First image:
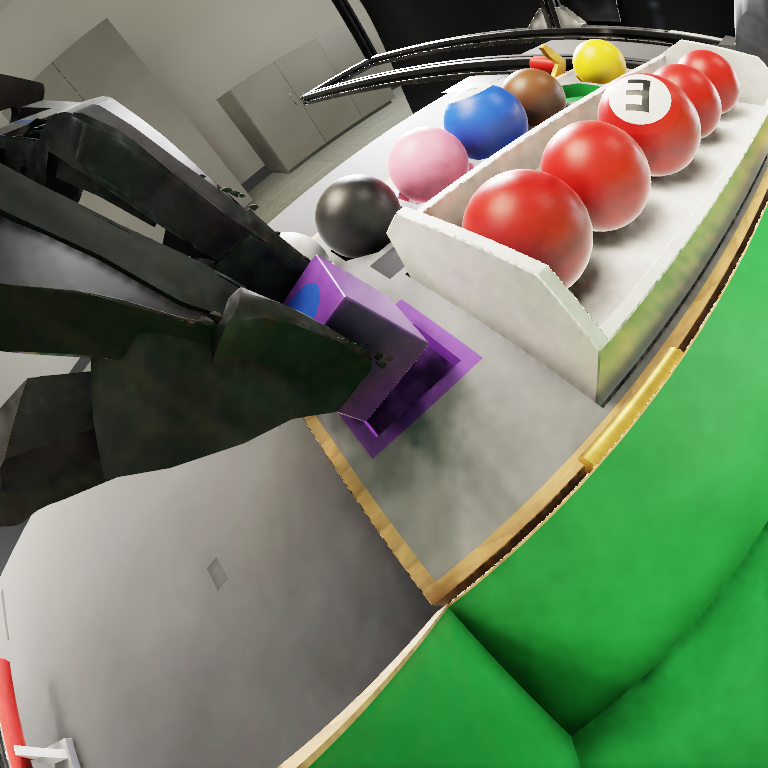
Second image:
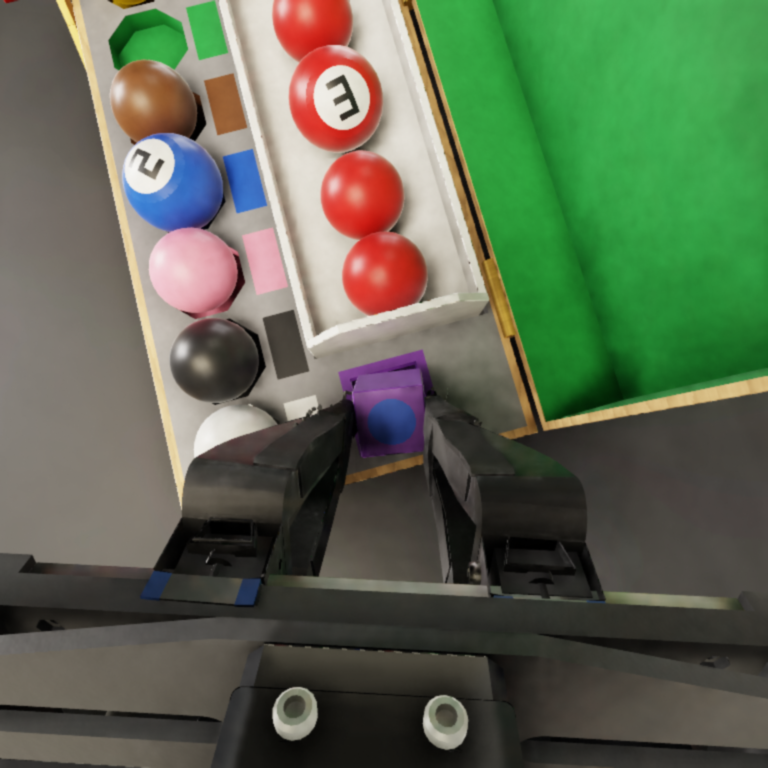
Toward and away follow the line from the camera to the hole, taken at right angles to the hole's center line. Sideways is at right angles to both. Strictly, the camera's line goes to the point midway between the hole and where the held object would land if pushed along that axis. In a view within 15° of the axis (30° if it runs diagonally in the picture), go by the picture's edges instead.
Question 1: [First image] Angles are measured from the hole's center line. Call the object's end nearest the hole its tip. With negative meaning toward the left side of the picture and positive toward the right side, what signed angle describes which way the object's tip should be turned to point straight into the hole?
-21°

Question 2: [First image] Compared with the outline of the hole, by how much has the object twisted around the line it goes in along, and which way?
Clockwise, 7°.

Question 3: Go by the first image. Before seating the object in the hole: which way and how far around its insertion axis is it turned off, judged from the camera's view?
clockwise 7°
